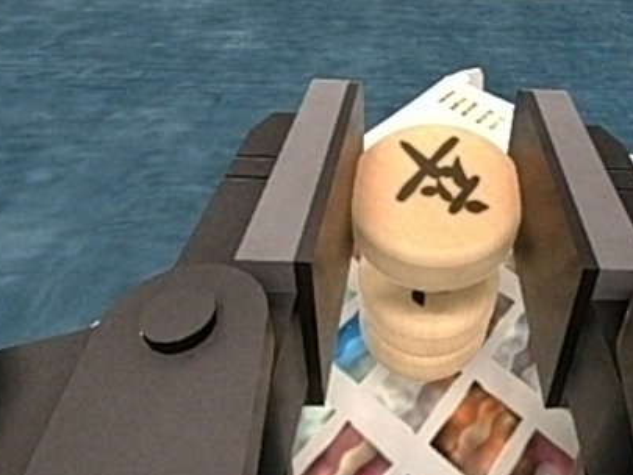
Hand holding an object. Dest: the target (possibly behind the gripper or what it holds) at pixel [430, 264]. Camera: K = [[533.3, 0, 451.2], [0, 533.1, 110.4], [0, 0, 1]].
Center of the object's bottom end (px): x=434, y=219
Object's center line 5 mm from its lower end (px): x=435, y=200
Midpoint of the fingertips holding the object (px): x=437, y=163
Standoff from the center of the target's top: 15.8 mm
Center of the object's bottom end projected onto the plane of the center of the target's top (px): x=427, y=277
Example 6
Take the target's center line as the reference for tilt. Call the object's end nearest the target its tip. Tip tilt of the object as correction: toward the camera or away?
As correction, the tip should be tilted 4° toward the camera.
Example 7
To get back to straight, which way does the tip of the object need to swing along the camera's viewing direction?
Toward the camera
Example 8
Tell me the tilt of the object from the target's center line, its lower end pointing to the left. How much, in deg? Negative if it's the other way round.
-1
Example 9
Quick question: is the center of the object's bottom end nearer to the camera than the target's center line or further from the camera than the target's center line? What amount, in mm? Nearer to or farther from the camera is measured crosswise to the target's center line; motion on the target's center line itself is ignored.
Nearer, 2.8 mm
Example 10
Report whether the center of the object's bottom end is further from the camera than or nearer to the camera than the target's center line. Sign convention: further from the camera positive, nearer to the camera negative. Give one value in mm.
-2.8
